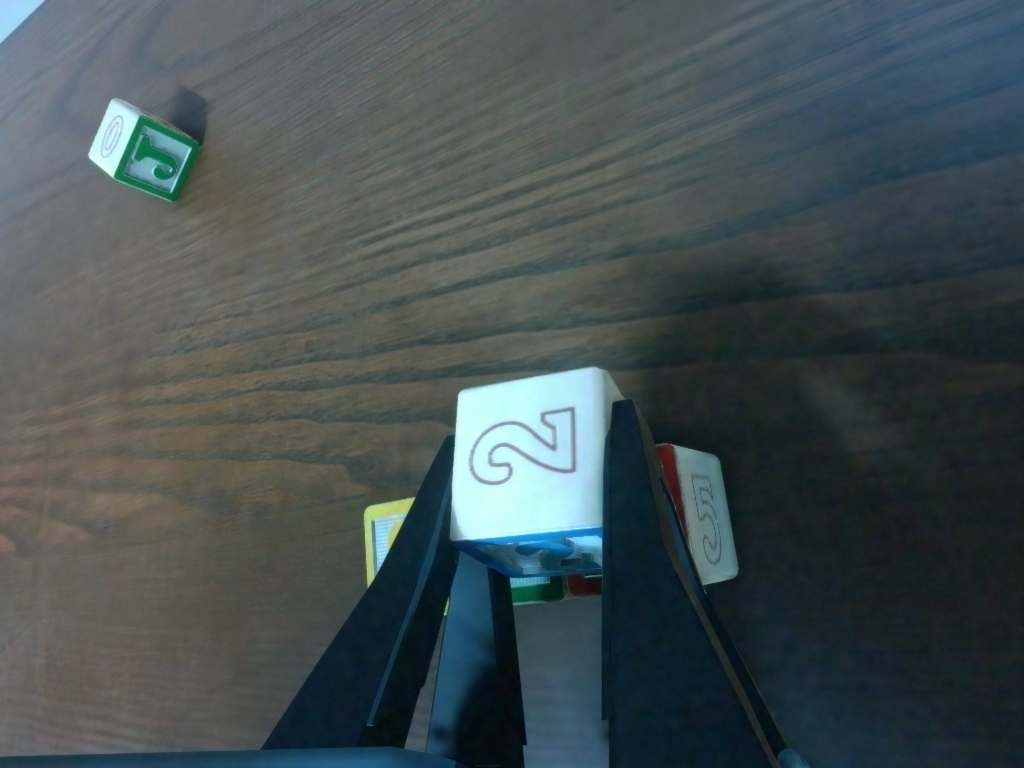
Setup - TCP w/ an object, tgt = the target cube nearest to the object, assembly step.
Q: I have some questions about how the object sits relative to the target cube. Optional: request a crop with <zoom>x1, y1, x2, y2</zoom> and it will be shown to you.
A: <zoom>370, 330, 740, 700</zoom>
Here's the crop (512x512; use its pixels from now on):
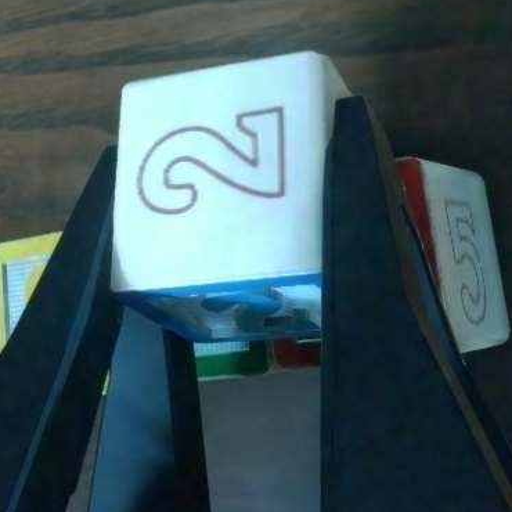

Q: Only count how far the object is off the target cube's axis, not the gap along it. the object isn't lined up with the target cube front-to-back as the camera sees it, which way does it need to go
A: forward, toward the camera

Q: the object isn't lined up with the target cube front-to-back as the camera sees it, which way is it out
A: back, away from the camera

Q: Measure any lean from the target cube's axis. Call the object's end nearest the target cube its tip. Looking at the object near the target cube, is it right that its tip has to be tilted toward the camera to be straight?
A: Yes

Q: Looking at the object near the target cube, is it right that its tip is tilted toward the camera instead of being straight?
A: No

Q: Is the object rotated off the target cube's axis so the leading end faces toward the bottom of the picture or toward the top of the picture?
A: down

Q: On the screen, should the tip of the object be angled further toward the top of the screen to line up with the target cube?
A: Yes

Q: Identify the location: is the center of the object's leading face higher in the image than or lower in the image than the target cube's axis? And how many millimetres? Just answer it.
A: higher, 3.6 mm

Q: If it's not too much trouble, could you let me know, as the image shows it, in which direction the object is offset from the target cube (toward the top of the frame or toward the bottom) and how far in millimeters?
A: Toward the top of the frame, 3.6 mm

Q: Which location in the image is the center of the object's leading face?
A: (286, 239)

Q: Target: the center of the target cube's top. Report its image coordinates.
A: (345, 265)

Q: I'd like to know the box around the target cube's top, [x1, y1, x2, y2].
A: [251, 152, 454, 372]

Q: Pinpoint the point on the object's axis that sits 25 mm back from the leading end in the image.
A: (227, 181)

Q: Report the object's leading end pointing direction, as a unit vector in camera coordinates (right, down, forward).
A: [0.38, 0.44, 0.81]

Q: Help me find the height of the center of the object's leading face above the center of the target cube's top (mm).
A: 10.0 mm

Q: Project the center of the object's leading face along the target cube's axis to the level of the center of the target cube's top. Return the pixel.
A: (316, 241)
